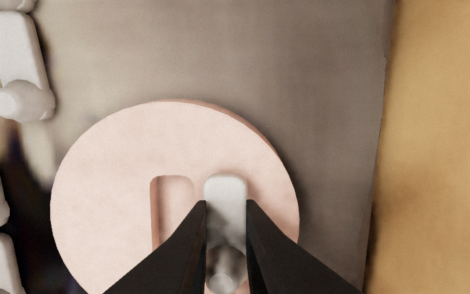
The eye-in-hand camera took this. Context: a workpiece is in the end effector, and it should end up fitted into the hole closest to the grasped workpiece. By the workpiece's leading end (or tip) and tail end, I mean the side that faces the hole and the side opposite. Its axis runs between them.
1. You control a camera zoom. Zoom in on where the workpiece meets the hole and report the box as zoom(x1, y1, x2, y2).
zoom(150, 34, 410, 294)
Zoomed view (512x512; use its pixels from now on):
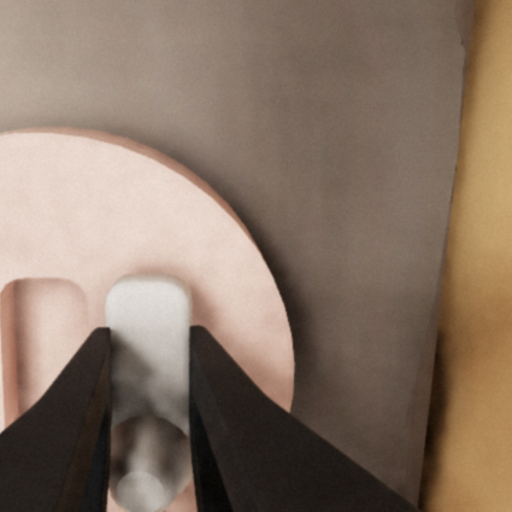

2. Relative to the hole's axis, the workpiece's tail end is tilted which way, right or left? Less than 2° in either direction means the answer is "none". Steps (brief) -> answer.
Leading end at (152, 377)
10 mm back along its center line: (146, 400)
If it were straight, that would be at (150, 402)
The difference has a component of 5.3 px left
At about 5.11 px/mm, that's 5.3 / 5.11 = 1.0 mm
Its tail end leans asin(1.0 / 10) = 6° that way, so its leading end points right
Answer: Left

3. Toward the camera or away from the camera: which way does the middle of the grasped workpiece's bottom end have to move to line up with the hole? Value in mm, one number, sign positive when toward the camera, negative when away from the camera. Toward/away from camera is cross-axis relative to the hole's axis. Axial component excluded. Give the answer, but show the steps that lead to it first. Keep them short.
Leading end at (152, 377), hole at (48, 381)
Gap along the axis ≈ 5.8 mm
Pushed straight in, it lands at (153, 364)
Its miss has a component of 42.2 px toward the camera
Scale that way ≈ 4.08 px/mm
Offset = 42.2 / 4.08 = 10.3 mm
Answer: -10.3

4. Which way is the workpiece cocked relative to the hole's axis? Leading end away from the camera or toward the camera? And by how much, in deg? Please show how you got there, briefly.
If it were straight, the workpiece would be seen about 29° from end-on
It's seen about 27° from end-on
Its tail end leans 29 - 27 = 2° toward the camera, so its leading end points away from the camera
Answer: Away, 2°

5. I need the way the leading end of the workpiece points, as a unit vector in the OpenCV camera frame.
[0.11, -0.18, 0.98]

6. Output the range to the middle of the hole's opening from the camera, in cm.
13.6 cm
